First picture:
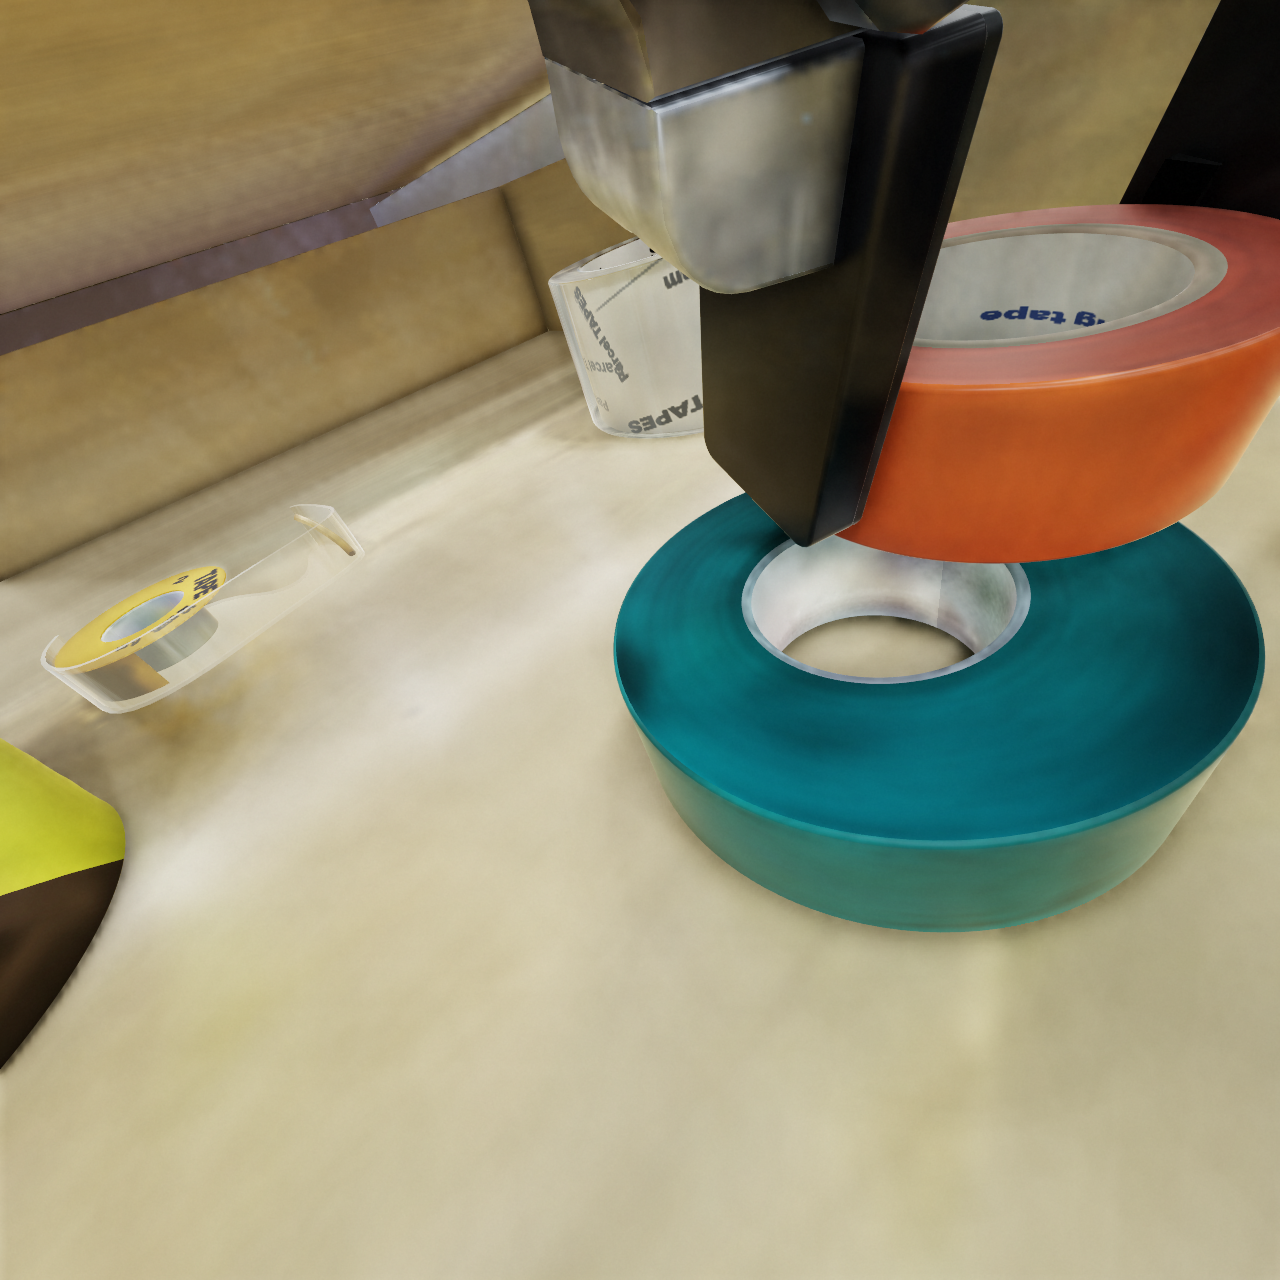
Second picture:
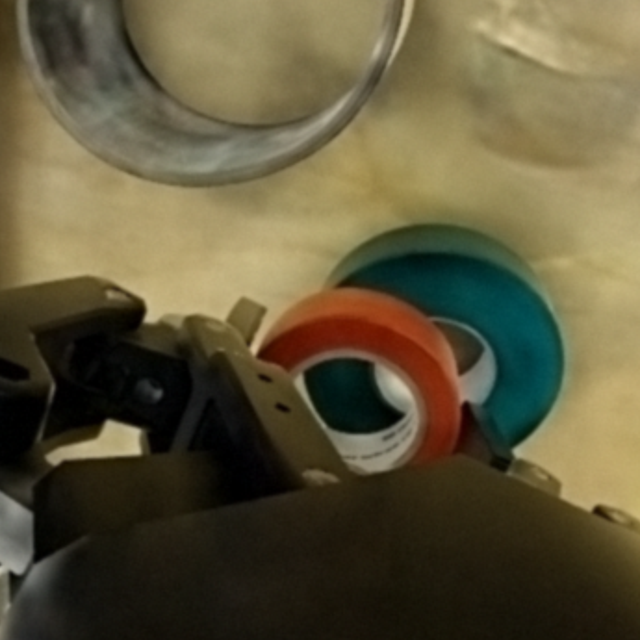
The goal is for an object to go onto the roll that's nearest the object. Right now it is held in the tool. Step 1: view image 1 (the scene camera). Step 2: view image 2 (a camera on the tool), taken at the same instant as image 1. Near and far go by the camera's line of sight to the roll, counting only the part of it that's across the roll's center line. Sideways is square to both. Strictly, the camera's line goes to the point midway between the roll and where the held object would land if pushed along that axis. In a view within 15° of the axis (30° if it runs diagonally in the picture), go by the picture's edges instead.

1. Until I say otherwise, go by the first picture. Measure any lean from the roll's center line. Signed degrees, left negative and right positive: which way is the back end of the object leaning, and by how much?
+4.7°
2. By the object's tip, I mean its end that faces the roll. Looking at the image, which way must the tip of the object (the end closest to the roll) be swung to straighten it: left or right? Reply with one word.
right
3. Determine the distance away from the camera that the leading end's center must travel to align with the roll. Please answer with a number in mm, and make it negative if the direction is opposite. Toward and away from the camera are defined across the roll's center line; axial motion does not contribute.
-17.8
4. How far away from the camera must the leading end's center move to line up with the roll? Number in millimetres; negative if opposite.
-17.8
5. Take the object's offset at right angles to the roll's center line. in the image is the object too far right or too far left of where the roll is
too far right
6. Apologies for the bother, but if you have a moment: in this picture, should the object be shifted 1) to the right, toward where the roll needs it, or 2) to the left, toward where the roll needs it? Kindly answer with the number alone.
2
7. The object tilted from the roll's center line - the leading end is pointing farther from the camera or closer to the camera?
Farther
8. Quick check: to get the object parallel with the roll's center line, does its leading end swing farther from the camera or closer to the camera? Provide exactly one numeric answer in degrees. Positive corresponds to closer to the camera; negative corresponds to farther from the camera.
3.4
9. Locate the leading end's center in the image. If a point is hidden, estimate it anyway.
[965, 438]
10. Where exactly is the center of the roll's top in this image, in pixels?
[872, 584]
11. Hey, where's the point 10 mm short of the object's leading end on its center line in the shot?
[982, 360]
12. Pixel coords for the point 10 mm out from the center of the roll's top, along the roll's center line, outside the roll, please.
[872, 519]
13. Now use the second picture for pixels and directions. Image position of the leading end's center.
[355, 381]
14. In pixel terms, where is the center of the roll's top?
[433, 373]
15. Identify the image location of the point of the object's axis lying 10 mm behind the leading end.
[352, 400]
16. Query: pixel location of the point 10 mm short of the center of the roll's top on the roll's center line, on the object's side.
[432, 394]
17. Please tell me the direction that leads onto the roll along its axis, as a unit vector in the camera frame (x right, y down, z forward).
[0.04, -0.55, 0.84]
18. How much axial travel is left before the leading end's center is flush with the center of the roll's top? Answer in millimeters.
10.8 mm
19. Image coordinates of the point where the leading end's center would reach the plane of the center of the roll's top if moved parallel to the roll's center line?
[360, 359]
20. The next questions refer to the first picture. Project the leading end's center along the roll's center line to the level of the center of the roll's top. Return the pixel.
[957, 510]
